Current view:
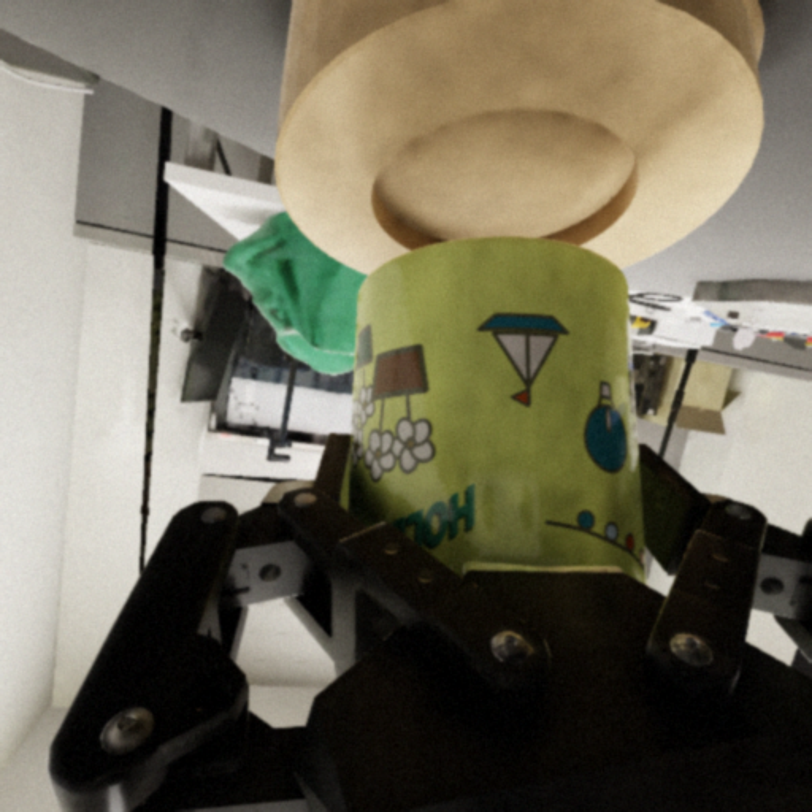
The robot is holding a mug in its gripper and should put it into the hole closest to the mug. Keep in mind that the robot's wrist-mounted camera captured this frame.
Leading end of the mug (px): (487, 298)
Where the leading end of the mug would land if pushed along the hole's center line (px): (486, 207)
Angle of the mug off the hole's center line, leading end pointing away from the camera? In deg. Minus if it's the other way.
-0.9
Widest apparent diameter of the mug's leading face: 268 px
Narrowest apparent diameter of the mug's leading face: 106 px
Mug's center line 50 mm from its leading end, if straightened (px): (488, 451)
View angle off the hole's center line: 57.4°
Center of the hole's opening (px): (499, 206)
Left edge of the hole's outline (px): (374, 215)
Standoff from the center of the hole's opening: 32.9 mm
